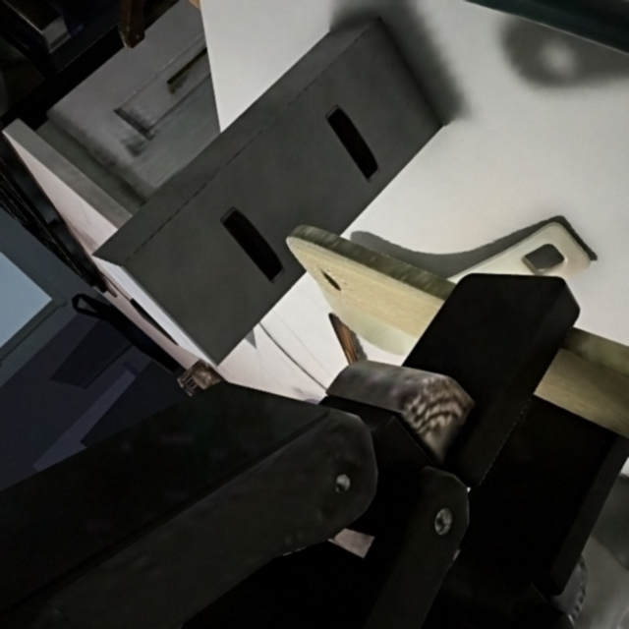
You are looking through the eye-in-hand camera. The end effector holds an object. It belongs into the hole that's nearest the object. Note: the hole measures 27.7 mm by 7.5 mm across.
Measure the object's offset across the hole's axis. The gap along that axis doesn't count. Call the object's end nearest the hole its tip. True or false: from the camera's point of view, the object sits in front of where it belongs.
False

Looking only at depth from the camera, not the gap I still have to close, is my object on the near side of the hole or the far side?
It's on the far side.

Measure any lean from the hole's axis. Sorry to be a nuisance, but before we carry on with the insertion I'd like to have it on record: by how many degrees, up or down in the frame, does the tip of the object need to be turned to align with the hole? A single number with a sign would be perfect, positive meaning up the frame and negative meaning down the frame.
-5°

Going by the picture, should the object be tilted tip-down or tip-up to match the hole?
tip-down

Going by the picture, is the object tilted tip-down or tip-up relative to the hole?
tip-up

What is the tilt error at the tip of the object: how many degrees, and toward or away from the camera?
4° away from the camera
